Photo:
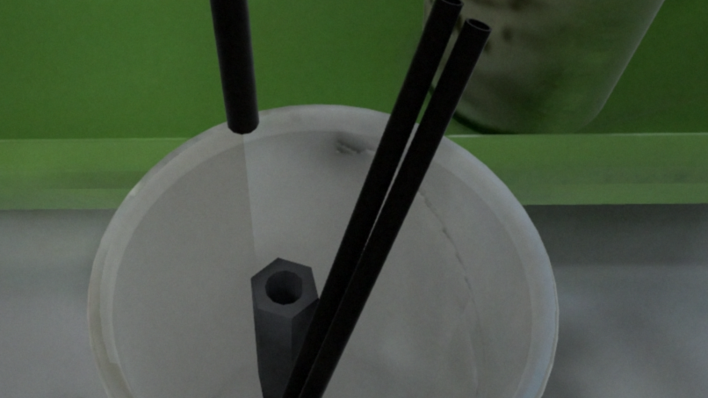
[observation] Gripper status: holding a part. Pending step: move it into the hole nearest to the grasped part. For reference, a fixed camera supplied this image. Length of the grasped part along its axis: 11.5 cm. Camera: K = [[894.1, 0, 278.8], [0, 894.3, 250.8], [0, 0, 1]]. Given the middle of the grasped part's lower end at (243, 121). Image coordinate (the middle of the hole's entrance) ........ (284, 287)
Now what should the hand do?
Shift the part 5.4 mm to the right and 7.8 mm further from the camera. Then push it straight in.

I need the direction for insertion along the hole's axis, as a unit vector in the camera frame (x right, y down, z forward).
[0.01, 0.52, 0.86]

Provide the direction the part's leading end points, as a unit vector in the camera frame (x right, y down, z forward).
[0.04, 0.51, 0.86]

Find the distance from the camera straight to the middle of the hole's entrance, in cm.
17.3 cm

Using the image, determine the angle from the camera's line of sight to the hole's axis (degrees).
29 degrees

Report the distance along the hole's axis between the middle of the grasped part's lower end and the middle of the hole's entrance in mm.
59.9 mm

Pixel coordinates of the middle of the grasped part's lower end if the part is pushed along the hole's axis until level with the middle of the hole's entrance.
(258, 325)

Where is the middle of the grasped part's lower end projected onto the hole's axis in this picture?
(281, 74)

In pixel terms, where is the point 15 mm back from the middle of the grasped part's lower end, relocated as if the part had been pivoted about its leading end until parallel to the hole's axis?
(236, 39)
